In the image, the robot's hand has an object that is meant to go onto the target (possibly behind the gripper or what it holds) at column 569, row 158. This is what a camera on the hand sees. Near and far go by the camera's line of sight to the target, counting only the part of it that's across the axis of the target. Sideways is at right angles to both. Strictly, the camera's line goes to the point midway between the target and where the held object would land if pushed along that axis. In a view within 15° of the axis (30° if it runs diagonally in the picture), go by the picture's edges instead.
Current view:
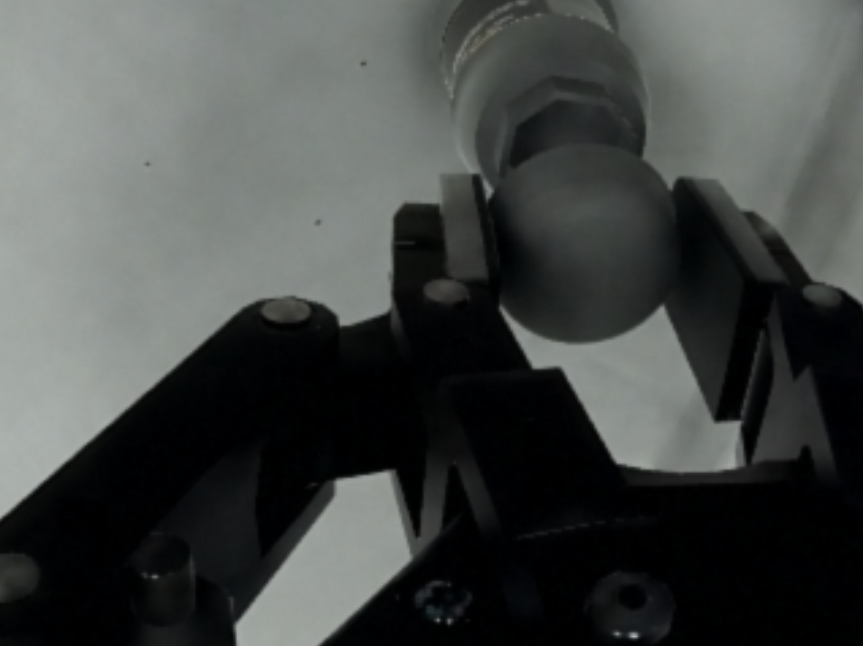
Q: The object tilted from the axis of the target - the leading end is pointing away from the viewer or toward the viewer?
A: toward
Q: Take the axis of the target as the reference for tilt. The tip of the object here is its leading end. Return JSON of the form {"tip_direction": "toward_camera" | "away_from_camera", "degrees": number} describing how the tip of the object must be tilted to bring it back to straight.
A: {"tip_direction": "away_from_camera", "degrees": 6}
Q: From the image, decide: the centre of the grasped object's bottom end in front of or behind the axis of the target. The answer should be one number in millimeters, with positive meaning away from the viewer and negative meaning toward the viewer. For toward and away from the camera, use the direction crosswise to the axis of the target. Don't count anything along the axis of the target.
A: 2.5
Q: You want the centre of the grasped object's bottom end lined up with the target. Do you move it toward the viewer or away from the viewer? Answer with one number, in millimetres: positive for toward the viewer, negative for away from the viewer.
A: 2.5
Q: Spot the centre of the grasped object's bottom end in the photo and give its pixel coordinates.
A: (578, 232)
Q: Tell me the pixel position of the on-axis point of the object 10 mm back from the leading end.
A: (588, 269)
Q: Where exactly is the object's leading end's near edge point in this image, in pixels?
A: (547, 150)
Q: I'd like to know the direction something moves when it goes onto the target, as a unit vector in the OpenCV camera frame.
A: [0.08, -0.38, 0.92]
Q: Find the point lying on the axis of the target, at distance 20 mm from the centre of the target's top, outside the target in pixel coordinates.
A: (588, 208)
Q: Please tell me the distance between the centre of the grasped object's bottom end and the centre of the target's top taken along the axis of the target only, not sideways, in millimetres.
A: 21.6
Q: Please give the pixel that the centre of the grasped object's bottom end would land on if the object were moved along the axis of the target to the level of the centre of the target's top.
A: (559, 176)
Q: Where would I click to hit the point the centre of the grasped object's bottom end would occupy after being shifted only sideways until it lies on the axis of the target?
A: (589, 212)
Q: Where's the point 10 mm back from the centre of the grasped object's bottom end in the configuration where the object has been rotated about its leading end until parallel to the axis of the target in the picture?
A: (588, 262)
